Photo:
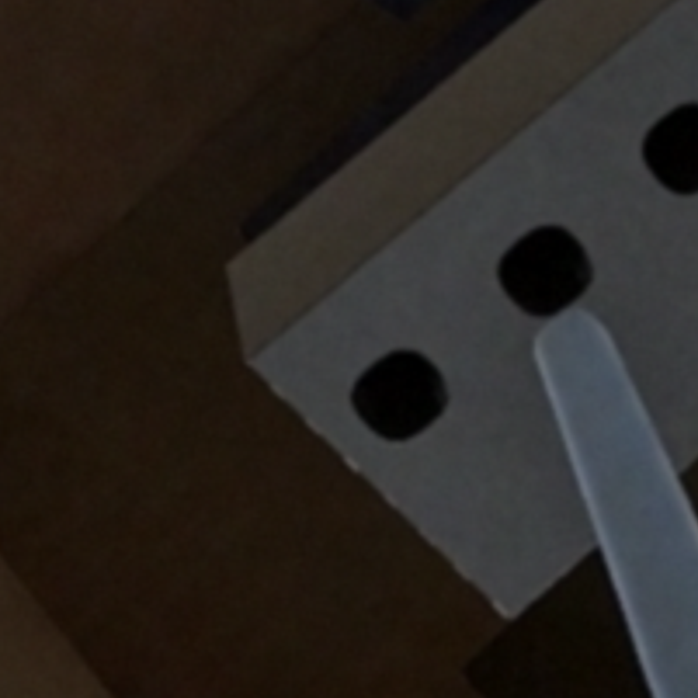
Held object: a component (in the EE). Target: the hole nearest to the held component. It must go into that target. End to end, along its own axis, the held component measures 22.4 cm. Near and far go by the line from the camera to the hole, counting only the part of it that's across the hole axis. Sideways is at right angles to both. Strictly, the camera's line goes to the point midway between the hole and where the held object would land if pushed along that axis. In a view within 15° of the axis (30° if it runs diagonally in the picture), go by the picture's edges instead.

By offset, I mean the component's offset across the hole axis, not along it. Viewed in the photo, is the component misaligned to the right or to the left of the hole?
Left
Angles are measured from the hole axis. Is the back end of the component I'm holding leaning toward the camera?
No.
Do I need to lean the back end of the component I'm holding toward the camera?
Yes.
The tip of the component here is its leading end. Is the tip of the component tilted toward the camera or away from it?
toward
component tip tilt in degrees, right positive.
4
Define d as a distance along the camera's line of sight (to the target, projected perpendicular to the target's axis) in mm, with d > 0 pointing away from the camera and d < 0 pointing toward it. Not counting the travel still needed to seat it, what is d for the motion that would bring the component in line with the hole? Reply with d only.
4.0
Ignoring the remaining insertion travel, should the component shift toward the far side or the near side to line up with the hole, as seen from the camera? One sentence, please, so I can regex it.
It should shift toward the far side.
